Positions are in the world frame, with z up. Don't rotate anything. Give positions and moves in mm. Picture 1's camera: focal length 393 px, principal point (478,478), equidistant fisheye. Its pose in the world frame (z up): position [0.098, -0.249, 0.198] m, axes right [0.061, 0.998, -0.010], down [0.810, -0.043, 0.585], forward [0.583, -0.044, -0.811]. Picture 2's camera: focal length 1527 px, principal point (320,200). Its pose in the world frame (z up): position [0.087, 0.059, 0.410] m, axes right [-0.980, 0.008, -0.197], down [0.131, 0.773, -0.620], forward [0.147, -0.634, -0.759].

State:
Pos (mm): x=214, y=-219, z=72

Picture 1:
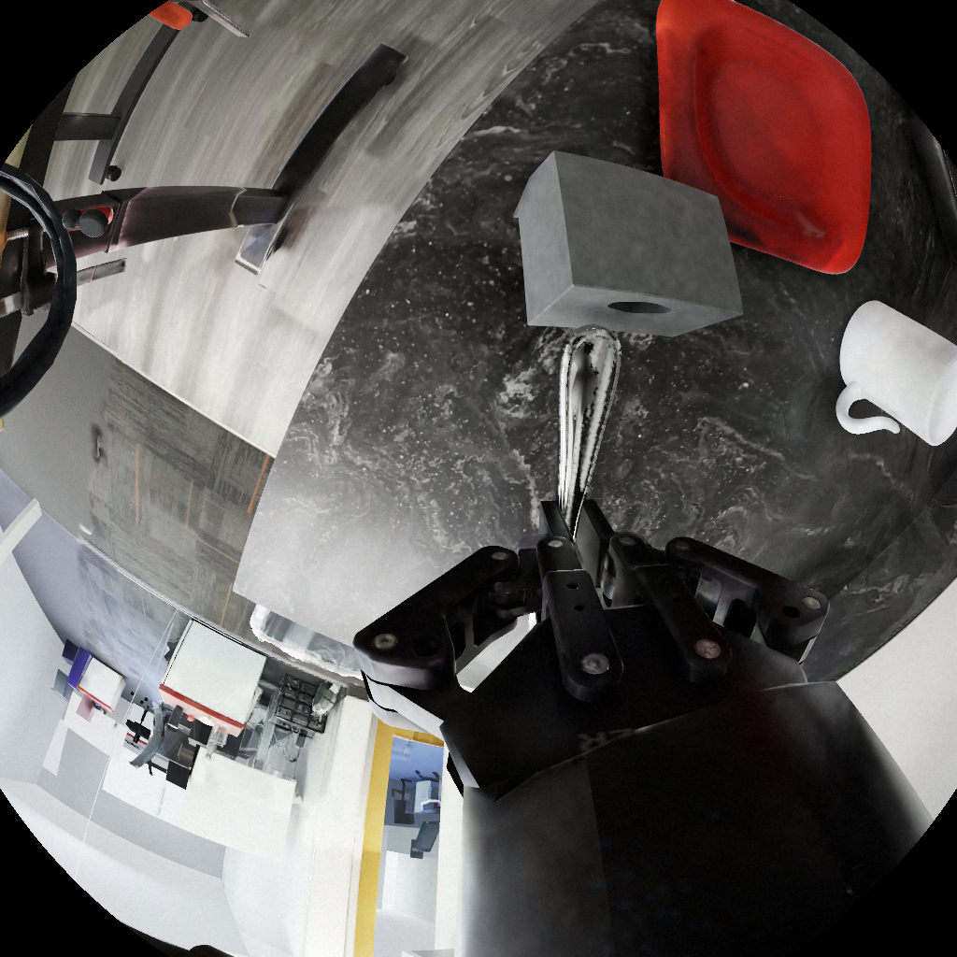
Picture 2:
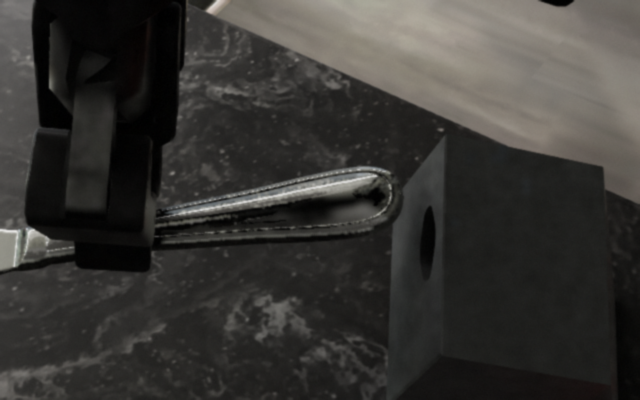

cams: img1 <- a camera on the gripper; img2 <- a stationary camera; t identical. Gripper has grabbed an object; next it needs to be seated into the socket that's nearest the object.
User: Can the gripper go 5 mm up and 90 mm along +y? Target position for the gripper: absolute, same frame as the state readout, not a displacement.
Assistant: x=214, y=-129, z=77
